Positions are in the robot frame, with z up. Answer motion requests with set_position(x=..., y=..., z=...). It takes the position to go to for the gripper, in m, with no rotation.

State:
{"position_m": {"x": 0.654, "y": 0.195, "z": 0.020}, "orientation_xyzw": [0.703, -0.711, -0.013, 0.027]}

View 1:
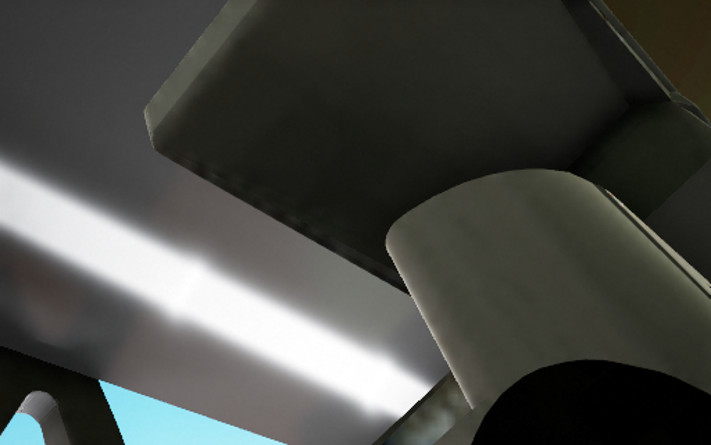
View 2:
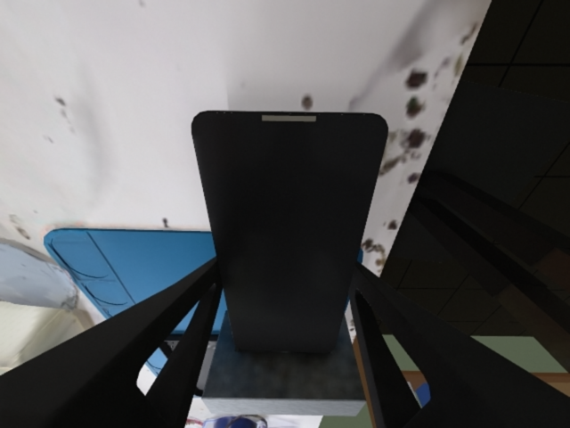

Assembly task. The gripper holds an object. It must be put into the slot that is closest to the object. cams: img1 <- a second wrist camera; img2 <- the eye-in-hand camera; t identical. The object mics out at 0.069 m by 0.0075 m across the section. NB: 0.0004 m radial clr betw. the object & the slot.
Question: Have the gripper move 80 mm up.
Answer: set_position(x=0.654, y=0.195, z=0.100)
